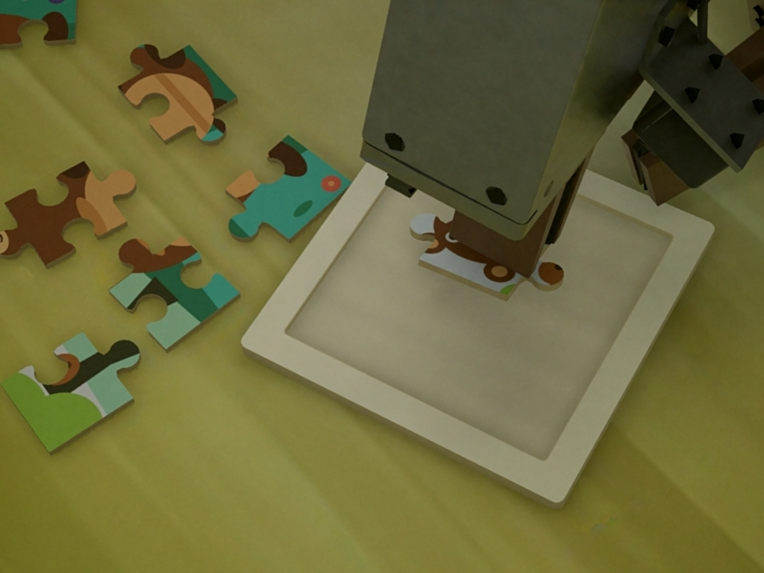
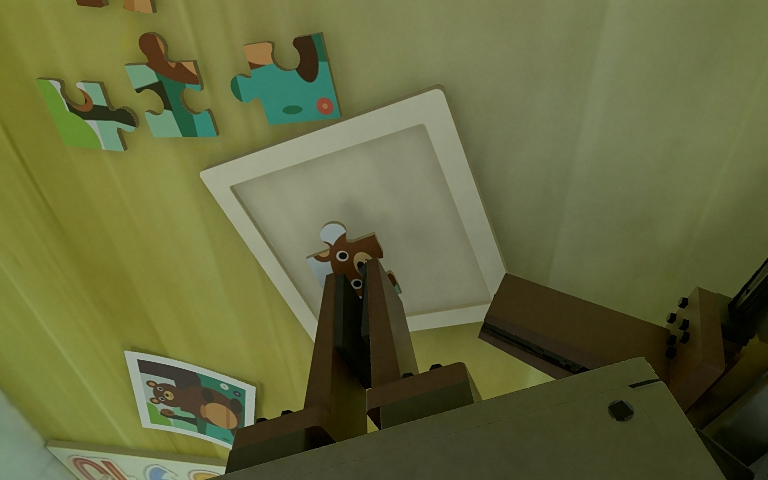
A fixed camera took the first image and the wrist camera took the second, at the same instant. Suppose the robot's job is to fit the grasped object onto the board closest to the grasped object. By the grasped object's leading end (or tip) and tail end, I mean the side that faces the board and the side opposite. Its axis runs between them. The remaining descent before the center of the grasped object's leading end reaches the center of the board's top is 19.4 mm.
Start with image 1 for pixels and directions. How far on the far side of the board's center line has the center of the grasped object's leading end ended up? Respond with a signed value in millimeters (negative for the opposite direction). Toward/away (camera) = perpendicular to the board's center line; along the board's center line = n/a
-0.4
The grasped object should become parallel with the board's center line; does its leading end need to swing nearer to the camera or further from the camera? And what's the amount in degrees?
further, 14°
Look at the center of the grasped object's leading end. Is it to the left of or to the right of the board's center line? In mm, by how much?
right, 0.9 mm
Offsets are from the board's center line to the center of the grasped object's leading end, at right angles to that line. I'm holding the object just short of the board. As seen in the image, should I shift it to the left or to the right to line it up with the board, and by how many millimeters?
To the left, 0.9 mm
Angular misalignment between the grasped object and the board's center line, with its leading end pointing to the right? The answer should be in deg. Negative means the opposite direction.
-3
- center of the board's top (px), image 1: (481, 287)
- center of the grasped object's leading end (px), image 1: (485, 254)
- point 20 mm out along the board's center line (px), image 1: (482, 252)
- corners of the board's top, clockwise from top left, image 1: (425, 131), (674, 239), (544, 466), (282, 337)
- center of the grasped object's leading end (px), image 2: (355, 273)
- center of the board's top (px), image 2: (365, 243)
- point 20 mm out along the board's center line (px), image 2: (353, 272)
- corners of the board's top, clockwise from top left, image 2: (230, 183), (425, 119), (493, 300), (324, 326)
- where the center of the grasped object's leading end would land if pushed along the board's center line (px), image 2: (366, 244)
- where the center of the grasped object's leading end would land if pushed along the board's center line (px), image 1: (484, 288)
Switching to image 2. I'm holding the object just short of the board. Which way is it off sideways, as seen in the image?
Right.
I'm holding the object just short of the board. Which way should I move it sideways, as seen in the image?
Left.
